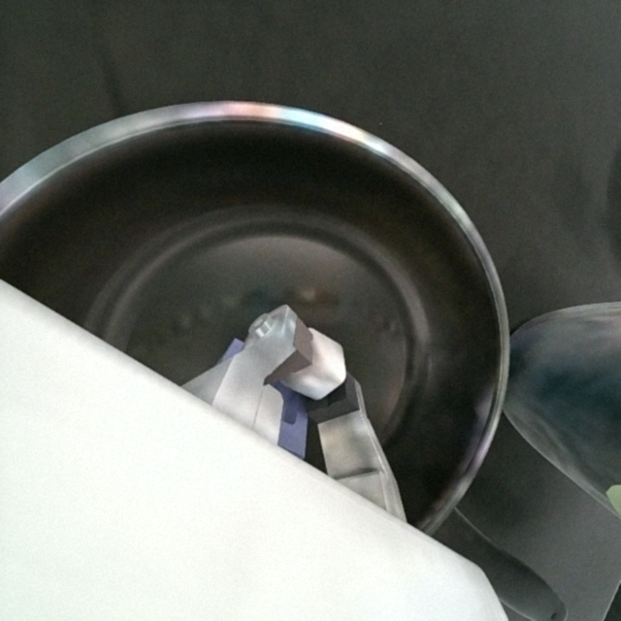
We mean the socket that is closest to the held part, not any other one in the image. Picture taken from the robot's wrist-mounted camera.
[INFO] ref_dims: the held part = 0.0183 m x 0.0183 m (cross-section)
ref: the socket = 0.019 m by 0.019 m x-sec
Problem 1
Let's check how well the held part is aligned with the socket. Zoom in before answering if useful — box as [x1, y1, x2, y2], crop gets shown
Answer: [210, 310, 360, 460]
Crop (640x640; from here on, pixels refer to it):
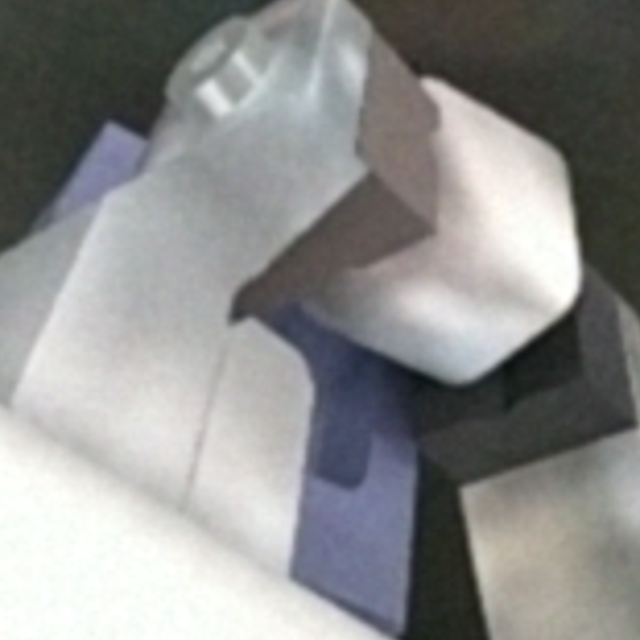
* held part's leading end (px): (381, 280)
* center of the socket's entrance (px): (297, 366)
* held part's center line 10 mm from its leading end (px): (444, 223)
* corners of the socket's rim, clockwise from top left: (237, 250), (385, 328), (364, 499), (183, 416)
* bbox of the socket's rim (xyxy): [183, 250, 385, 499]
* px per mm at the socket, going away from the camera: 8.1
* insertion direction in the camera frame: [-0.59, 0.67, 0.45]
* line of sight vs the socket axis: 42 deg
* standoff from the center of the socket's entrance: 13.4 mm
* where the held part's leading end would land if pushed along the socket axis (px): (307, 351)
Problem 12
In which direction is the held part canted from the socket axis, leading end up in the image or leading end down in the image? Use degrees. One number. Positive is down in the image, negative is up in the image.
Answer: -1
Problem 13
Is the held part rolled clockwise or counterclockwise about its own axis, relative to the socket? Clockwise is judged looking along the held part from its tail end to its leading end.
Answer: counterclockwise
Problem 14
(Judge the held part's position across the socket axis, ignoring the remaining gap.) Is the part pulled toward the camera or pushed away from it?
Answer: pushed
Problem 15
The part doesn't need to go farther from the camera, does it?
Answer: No, it doesn't.
